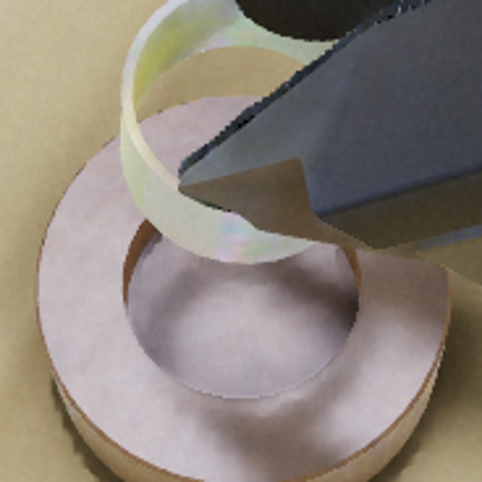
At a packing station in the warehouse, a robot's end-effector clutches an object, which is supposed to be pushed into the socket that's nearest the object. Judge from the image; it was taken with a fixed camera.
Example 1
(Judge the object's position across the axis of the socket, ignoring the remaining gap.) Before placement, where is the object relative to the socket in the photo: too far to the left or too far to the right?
It's too far to the right.
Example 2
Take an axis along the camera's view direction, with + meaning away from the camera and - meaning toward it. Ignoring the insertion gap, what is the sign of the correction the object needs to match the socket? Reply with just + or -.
-
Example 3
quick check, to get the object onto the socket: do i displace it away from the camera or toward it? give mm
toward the camera, 1.6 mm
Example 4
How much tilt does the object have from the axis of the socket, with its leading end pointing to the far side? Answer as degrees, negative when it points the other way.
0
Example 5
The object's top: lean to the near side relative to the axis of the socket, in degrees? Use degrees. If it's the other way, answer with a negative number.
0
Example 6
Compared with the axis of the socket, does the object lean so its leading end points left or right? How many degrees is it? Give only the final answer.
5° left
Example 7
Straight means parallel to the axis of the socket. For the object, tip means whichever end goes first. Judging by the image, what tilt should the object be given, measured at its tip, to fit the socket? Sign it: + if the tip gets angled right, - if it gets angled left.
5°
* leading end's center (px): [242, 147]
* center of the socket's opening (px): [240, 282]
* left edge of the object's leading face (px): [120, 149]
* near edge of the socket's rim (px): [246, 398]
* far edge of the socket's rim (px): [235, 171]
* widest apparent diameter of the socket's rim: 239 px
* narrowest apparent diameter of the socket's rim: 225 px
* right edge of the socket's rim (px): [361, 276]
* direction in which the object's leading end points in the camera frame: [0.01, 0.38, 0.93]
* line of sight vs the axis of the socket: 19°
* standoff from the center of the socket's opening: 28.9 mm
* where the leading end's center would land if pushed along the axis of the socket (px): [248, 265]
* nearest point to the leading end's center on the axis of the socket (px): [234, 166]
